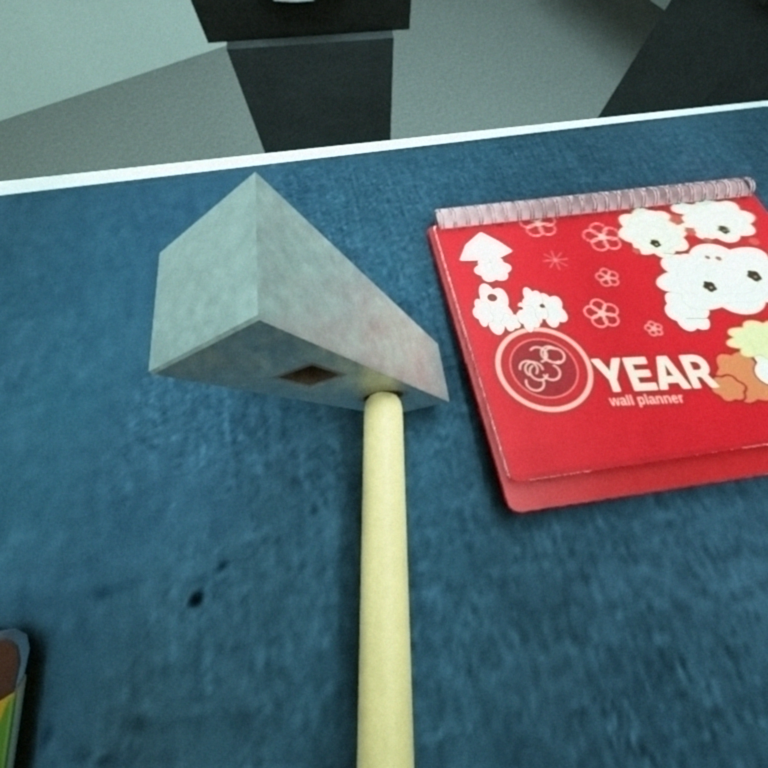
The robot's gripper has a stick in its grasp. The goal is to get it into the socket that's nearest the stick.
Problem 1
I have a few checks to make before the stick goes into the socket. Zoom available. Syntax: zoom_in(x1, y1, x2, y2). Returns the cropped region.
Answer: zoom_in(310, 340, 500, 530)
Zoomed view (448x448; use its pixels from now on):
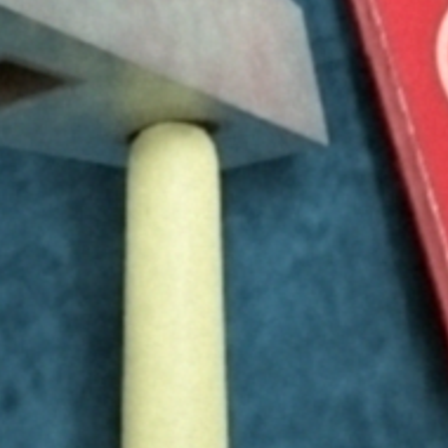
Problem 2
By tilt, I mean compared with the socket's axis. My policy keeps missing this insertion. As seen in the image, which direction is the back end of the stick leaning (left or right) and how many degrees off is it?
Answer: Left, 7 degrees
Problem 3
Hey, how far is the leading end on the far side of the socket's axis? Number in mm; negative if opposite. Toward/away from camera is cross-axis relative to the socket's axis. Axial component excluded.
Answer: -6.0
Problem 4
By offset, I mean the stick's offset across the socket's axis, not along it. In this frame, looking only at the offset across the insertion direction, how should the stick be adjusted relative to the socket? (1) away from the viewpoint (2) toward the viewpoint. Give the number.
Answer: 1
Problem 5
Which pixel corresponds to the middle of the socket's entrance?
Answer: [172, 133]
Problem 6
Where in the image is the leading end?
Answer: [172, 124]
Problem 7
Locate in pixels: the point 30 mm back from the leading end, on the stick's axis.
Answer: [174, 335]
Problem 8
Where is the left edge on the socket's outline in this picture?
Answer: [124, 140]
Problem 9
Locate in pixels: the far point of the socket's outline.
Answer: [174, 144]
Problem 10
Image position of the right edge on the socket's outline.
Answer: [221, 126]
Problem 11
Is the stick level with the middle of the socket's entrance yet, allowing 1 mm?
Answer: yes
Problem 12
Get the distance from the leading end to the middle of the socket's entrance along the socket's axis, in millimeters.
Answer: 0.1 mm
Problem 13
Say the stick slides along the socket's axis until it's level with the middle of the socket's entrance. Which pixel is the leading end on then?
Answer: [172, 124]
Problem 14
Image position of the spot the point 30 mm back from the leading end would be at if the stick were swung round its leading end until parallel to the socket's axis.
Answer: [202, 333]
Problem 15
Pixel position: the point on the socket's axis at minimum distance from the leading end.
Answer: [172, 134]
